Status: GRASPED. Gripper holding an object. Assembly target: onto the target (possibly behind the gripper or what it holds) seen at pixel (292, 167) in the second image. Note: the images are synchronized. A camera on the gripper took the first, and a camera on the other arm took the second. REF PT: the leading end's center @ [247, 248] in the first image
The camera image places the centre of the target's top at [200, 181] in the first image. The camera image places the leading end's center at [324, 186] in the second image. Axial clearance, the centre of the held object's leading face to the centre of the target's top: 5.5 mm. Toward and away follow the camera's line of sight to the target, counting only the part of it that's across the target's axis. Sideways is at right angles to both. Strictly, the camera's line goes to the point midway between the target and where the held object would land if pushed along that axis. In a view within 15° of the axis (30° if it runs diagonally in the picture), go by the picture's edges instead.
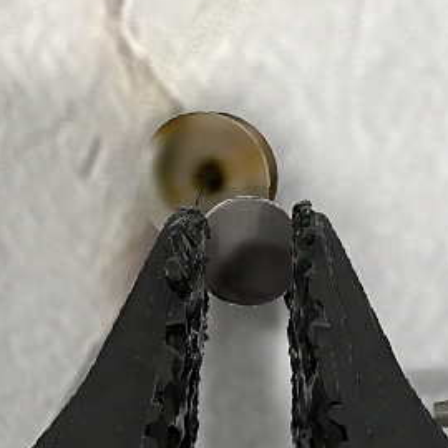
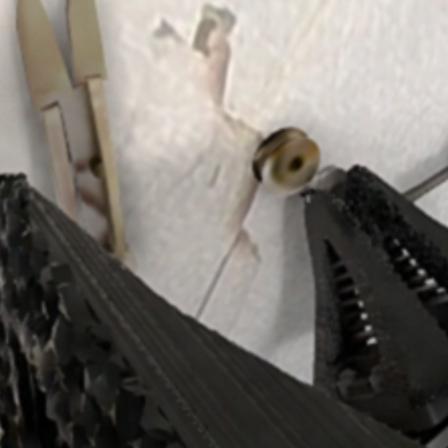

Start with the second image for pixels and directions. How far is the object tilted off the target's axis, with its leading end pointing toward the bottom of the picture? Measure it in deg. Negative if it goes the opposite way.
12
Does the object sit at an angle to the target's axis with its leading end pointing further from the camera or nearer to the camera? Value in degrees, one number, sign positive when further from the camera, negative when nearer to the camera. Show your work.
Leading end at [324, 186]
10 mm back along its center line: [343, 197]
If it were straight, that would be at [337, 201]
The difference has a component of 1.8 px further from the camera
At about 1.86 px/mm, that's 1.8 / 1.86 = 1.0 mm
Its back end leans asin(1.0 / 10) = 6° that way, so its leading end points nearer to the camera
Answer: -6
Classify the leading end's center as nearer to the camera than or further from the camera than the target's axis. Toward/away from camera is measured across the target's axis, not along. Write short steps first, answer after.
The second image: leading end at [324, 186], target at [292, 167]
The first image: leading end at [247, 248], target at [200, 181]
Let g be the gap along the axis, d the offset away from the second image's camera, and s the offset downward in the second image
s ≈ -3.4 mm
In the second image it looks 13.4 mm out along the axis: 0.69 g + 0.72 d + 0.01 s = 13.4
In the first image it looks 12.5 mm across the axis (down is positive): 0.98 d + 0.18 s = 12.5
Solving: g = 5.5 mm, d = 13.4 mm
Answer: further
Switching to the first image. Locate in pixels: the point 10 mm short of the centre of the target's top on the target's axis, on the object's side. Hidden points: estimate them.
[180, 188]
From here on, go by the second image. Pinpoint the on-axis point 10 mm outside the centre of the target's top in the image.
[305, 181]
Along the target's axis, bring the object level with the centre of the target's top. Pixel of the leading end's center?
[316, 179]
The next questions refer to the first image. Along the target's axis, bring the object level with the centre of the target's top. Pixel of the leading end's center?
[255, 241]
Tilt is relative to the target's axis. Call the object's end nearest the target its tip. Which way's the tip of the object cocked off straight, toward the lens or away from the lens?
Away
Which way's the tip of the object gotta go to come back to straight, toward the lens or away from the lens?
Toward
